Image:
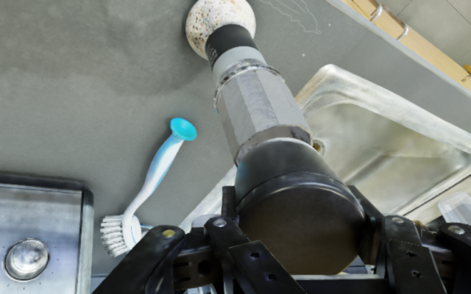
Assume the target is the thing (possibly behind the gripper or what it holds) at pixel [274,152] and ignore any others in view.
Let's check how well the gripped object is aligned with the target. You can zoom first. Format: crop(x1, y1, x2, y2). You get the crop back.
crop(170, 50, 380, 260)
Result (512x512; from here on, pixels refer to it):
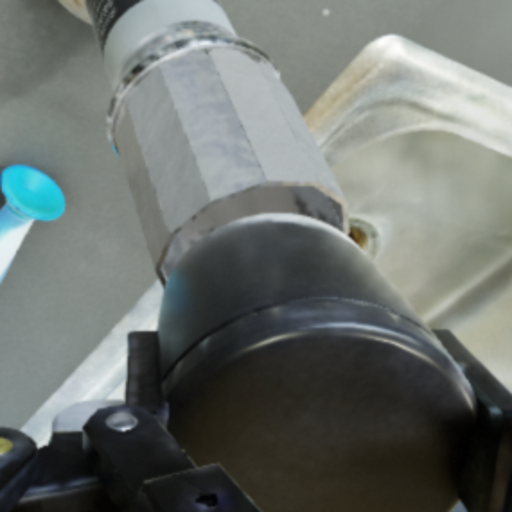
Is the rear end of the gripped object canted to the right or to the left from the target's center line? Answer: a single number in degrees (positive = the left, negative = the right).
4
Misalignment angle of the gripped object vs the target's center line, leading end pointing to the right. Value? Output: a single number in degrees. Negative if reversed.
4
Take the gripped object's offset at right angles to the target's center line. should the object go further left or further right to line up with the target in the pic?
further right
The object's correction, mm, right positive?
2.1 mm
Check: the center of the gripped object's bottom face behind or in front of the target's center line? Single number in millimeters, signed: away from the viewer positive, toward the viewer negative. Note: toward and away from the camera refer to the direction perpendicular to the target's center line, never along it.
1.0
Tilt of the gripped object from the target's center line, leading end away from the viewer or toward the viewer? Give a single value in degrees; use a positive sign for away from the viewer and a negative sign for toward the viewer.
27
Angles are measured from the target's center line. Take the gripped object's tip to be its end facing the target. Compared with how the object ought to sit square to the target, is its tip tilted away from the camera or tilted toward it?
Away from the camera
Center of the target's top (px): (254, 250)
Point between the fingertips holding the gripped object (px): (282, 366)
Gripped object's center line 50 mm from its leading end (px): (309, 460)
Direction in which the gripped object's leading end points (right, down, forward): [-0.02, -0.45, 0.89]
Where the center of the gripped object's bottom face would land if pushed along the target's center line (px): (247, 255)
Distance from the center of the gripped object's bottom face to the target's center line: 2.4 mm
